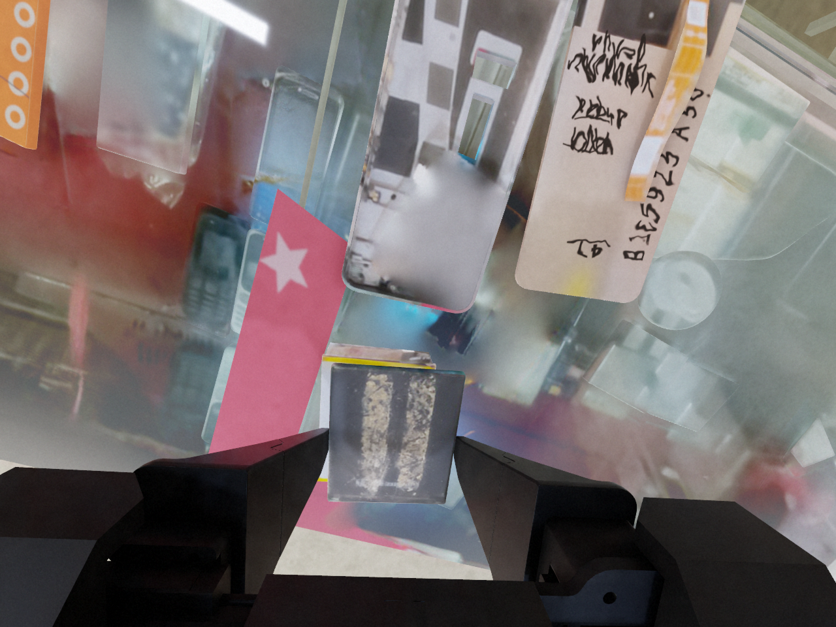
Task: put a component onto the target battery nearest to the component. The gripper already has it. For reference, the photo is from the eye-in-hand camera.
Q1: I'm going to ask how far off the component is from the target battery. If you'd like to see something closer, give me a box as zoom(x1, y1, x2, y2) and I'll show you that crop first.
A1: zoom(250, 200, 540, 490)
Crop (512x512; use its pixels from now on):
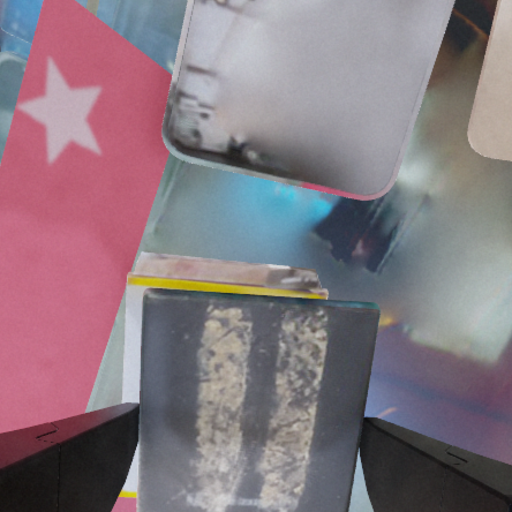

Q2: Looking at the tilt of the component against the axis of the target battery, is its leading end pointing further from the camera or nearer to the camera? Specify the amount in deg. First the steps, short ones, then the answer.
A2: If it were straight, the component would be seen about 39° from end-on
It's seen about 38° from end-on
Its back end leans 39 - 38 = 1° nearer to the camera, so its leading end points further from the camera
Answer: 1° further

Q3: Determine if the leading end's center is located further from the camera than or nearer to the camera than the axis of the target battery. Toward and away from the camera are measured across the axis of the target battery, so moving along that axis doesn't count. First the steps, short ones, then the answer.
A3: Leading end at [252, 416], target battery at [217, 401]
Gap along the axis ≈ 22.8 mm
Pushed straight on, it lands at [253, 367]
Its miss has a component of 34.7 px nearer to the camera
Scale that way ≈ 2.69 px/mm
Offset = 34.7 / 2.69 = 12.9 mm
Answer: nearer

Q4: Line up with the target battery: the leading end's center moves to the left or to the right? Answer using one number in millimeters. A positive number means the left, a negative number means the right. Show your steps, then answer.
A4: Leading end at [252, 416], target battery at [217, 401]
Gap along the axis ≈ 22.8 mm
Pushed straight on, it lands at [253, 367]
Its miss has a component of 33.9 px to the right
Scale that way ≈ 3.17 px/mm
Offset = 33.9 / 3.17 = 10.7 mm
Answer: 10.7

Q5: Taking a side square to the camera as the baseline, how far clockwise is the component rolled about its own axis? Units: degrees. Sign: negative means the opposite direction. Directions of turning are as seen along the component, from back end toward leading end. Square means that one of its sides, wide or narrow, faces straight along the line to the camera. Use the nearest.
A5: 4

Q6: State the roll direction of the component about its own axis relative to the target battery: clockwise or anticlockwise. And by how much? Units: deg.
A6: 1° anticlockwise

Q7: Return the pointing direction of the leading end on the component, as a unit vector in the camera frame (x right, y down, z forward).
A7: [-0.07, -0.29, 0.95]

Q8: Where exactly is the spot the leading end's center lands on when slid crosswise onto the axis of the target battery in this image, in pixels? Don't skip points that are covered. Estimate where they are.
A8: [211, 453]

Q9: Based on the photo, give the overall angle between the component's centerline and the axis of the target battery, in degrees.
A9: 1
